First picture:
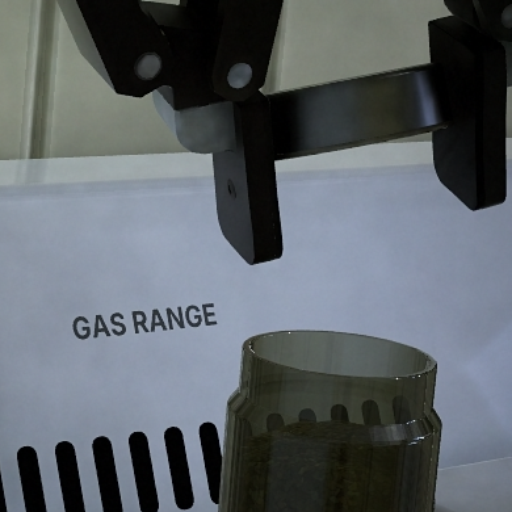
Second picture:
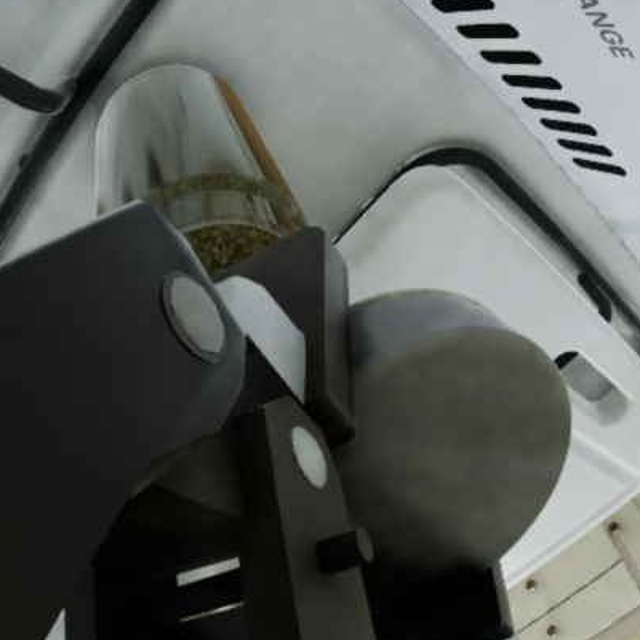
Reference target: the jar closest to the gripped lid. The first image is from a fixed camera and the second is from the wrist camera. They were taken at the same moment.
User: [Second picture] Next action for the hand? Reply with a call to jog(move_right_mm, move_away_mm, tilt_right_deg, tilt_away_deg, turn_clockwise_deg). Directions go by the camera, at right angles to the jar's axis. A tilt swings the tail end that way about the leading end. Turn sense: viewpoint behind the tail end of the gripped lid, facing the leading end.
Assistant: jog(-18.4, 0.1, -8, 15, 0)
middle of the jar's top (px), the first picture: [339, 353]
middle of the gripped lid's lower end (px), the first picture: [347, 144]
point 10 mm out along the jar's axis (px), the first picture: [344, 306]
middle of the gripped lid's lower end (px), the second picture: [392, 437]
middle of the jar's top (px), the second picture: [219, 310]
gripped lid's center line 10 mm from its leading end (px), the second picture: [425, 476]
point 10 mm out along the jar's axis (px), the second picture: [230, 345]
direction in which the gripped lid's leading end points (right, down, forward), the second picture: [-0.40, -0.46, 0.79]
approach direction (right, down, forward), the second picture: [-0.33, -0.70, 0.64]
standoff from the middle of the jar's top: 40.8 mm
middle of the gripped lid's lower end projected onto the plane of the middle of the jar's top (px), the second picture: [311, 273]
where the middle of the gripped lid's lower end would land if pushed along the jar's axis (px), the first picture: [328, 332]
